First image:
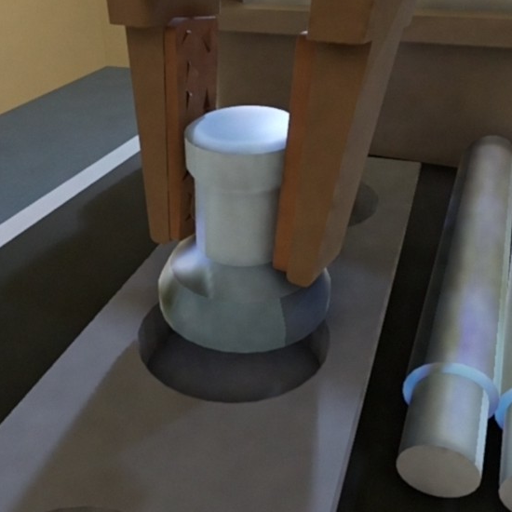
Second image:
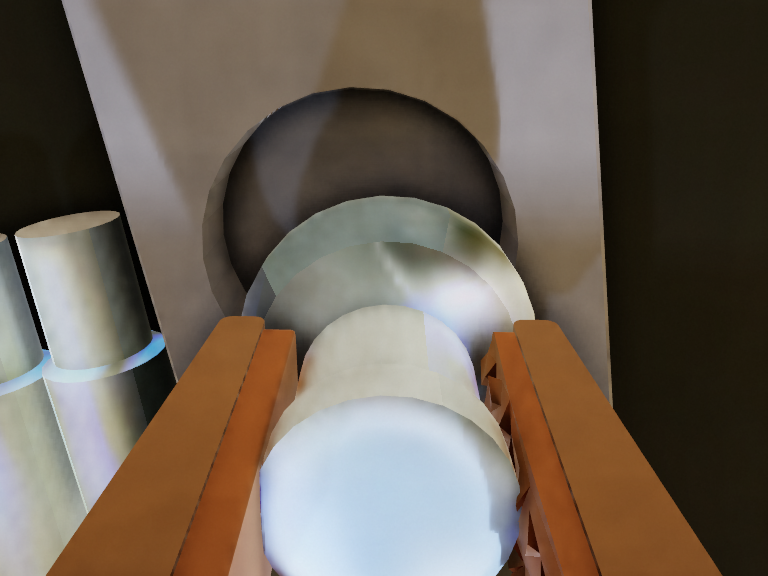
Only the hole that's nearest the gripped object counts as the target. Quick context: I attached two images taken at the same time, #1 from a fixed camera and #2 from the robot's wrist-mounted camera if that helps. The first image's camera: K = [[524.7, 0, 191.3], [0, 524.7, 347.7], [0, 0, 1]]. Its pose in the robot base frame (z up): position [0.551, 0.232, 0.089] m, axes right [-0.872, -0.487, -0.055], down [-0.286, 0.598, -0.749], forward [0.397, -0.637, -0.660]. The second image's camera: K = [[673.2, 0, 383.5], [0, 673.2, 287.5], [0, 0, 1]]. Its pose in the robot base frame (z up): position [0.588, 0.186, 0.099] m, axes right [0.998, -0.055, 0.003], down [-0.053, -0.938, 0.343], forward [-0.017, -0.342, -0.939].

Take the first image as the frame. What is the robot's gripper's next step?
Move the gripped object 2.1 mm left and 10.4 mm toward the camera. Then push it straight in.
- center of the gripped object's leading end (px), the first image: (243, 295)
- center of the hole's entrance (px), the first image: (232, 332)
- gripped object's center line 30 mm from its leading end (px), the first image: (244, 148)
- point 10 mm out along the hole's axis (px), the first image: (232, 288)
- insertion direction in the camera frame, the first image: [0.05, 0.75, 0.66]
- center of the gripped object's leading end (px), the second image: (387, 336)
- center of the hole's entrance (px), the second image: (360, 251)
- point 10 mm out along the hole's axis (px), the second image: (357, 280)
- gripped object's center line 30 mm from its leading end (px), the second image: (387, 490)
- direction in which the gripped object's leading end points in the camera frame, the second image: [0.01, -0.32, 0.95]
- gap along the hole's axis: 0.9 mm
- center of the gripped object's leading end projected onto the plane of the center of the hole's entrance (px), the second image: (387, 333)
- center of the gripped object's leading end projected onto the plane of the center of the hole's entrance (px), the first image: (243, 299)
